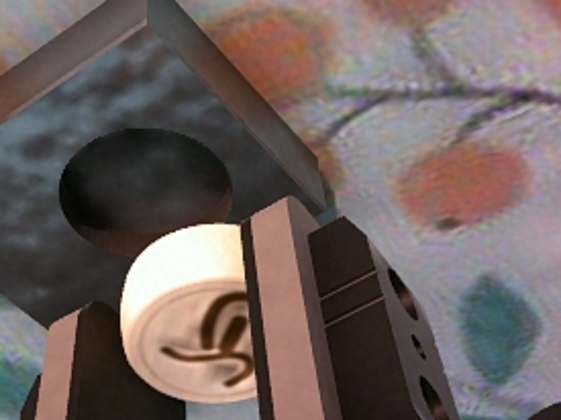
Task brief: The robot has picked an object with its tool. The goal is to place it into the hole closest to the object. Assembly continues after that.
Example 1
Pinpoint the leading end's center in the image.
(214, 289)
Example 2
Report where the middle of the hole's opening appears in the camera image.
(145, 196)
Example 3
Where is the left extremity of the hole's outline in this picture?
(58, 197)
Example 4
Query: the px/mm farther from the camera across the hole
4.7
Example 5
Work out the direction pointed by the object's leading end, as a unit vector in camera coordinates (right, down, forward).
[0.00, -0.60, 0.80]
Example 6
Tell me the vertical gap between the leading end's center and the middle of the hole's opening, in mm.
25 mm
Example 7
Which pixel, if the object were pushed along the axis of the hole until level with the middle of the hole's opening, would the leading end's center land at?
(208, 171)
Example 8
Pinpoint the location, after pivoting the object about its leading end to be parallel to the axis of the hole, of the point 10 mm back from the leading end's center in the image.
(217, 346)
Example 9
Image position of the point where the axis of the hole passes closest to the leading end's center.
(142, 315)
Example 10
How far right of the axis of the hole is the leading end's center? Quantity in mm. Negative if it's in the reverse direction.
+10
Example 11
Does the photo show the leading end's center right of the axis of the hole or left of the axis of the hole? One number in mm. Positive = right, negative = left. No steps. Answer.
+10
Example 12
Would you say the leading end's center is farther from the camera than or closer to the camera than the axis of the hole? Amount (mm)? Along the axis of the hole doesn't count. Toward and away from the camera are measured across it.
Closer, 5 mm
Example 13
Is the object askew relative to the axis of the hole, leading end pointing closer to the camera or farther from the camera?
Farther
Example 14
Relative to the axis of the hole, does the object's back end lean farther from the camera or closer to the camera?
Closer
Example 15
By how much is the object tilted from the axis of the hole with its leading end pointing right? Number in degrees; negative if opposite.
-0.9
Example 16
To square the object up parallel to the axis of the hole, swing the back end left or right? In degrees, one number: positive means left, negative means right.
+0.9
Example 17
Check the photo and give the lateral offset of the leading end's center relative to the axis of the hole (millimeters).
11 mm
